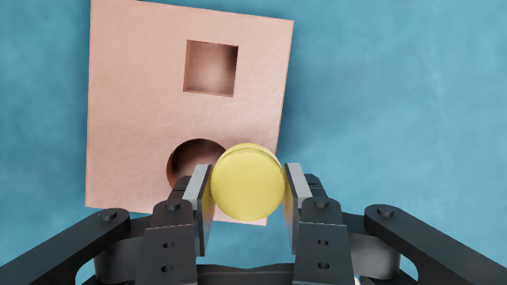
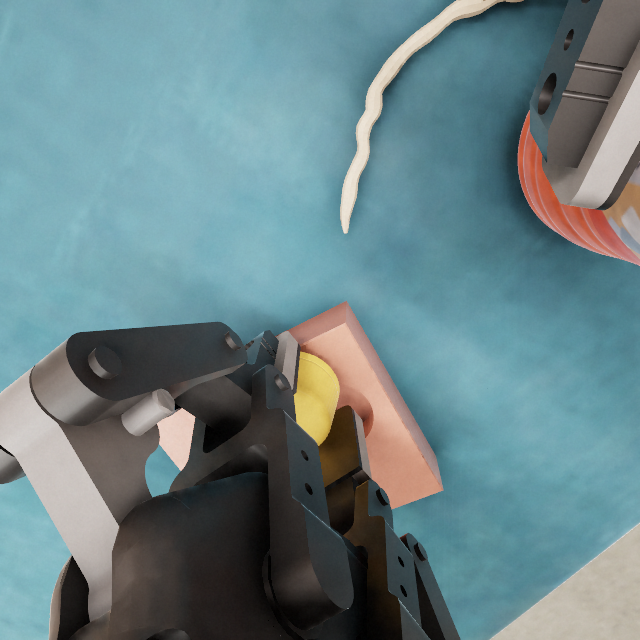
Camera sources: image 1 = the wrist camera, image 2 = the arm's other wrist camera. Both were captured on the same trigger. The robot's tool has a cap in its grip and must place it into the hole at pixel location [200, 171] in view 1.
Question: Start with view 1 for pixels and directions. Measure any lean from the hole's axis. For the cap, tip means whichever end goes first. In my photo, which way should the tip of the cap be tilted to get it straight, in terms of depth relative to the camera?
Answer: Toward the camera
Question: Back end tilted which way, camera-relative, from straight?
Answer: Toward the camera.
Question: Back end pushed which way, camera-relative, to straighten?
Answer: Away from the camera.
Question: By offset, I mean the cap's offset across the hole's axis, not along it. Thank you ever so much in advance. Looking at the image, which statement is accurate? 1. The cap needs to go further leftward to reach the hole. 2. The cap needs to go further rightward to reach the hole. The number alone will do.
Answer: 1
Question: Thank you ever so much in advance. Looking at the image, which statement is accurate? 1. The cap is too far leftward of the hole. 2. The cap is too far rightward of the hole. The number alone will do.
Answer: 2
